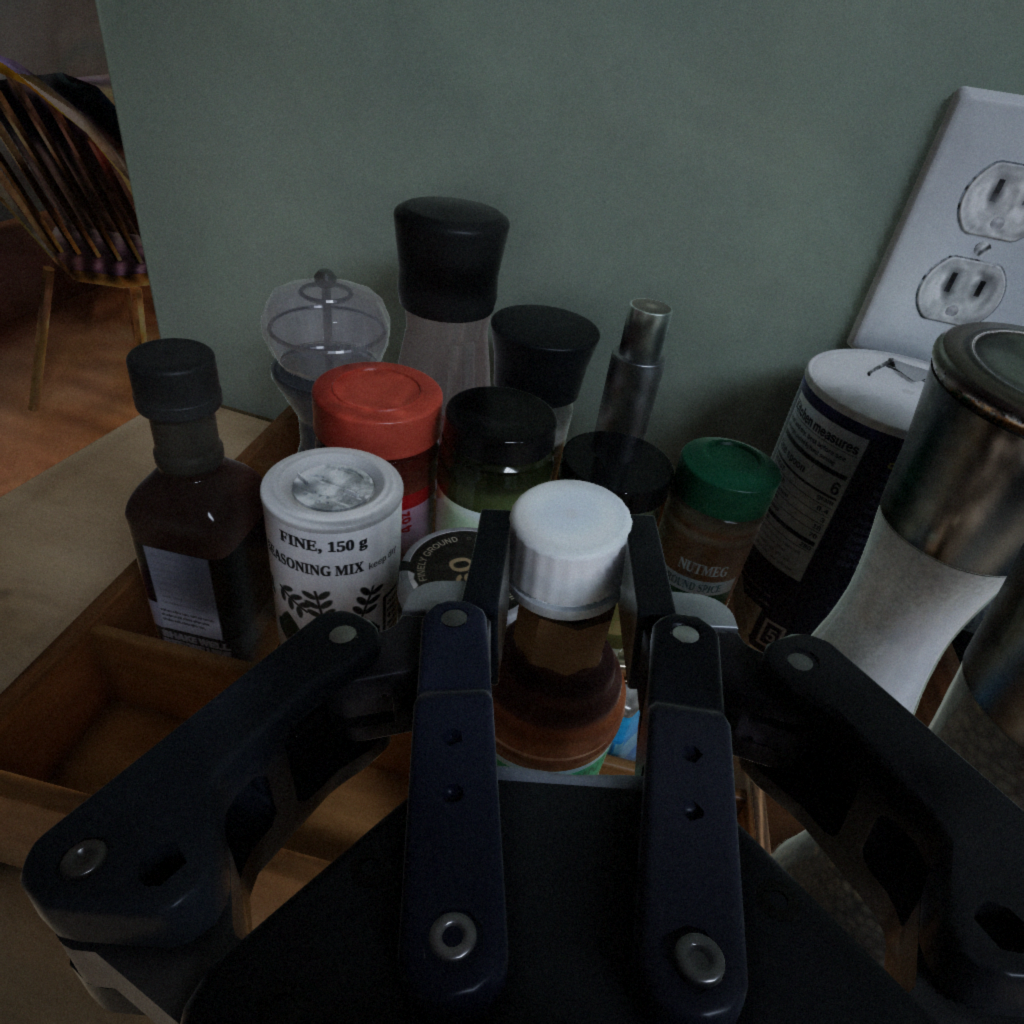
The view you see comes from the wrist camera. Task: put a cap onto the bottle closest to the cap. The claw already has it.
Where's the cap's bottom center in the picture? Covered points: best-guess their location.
[565, 574]
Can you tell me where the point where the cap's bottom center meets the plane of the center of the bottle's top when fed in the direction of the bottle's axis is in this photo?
[561, 591]
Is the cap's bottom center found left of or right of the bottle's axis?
left
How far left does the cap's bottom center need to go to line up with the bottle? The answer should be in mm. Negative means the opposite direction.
-2.2
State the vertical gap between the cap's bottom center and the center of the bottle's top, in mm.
5.8
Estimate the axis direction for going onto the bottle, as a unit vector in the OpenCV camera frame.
[-0.12, 0.79, 0.60]
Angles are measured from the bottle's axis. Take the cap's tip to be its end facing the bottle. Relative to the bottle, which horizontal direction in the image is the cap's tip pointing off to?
Right
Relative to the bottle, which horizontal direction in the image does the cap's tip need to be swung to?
Left
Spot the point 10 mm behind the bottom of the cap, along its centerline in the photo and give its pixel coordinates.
[568, 544]
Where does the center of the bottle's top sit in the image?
[570, 592]
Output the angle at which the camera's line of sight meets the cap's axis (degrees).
45
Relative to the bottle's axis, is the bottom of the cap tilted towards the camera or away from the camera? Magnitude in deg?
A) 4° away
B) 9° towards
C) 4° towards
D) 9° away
A
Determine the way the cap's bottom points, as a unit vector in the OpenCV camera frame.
[-0.01, 0.76, 0.65]
